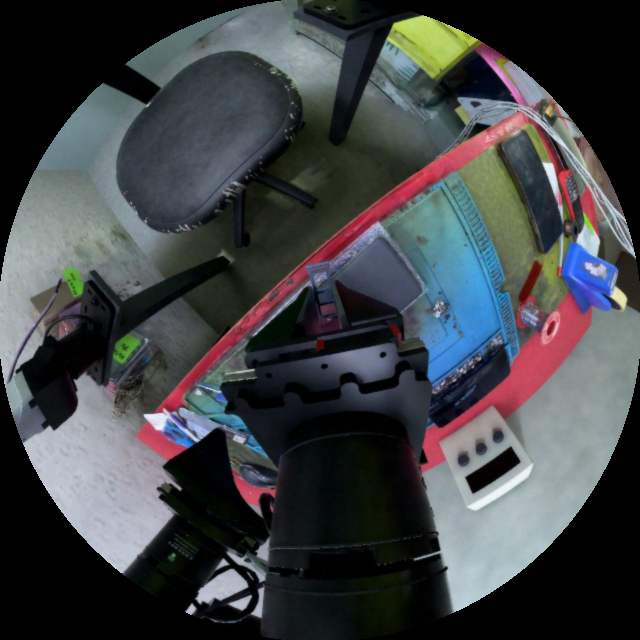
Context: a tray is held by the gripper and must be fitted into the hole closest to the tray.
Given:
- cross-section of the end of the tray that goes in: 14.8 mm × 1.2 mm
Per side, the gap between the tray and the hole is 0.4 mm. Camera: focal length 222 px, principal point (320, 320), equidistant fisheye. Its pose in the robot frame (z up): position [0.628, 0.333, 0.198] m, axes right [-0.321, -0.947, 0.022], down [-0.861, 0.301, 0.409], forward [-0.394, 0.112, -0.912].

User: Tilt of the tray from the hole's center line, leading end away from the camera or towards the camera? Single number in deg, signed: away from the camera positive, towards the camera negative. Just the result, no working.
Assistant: 3.0
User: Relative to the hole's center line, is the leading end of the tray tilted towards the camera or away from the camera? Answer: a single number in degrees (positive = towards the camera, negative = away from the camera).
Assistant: -3.0
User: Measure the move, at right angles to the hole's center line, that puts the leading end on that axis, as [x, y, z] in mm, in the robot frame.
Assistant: [0.0, -5.4, 3.9]
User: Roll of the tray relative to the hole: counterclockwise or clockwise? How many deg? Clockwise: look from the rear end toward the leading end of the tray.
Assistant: Clockwise, 0.4 degrees
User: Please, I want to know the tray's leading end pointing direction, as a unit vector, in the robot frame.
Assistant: [-0.99, 0.10, -0.05]
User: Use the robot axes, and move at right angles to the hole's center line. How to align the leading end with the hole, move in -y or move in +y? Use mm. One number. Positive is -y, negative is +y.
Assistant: 5
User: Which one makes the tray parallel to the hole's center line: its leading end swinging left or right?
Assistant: Right
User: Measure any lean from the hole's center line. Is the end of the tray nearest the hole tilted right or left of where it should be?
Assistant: left
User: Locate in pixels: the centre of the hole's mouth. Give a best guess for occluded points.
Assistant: (337, 317)
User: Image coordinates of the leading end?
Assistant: (329, 316)
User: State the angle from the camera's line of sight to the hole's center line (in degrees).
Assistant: 66.1 degrees
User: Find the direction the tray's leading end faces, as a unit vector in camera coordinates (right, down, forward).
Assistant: [0.23, 0.87, 0.45]
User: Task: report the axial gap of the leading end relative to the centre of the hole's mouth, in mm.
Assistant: 1 mm
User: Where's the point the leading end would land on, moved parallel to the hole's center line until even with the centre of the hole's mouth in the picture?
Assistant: (330, 317)
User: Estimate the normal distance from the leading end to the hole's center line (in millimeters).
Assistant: 7 mm
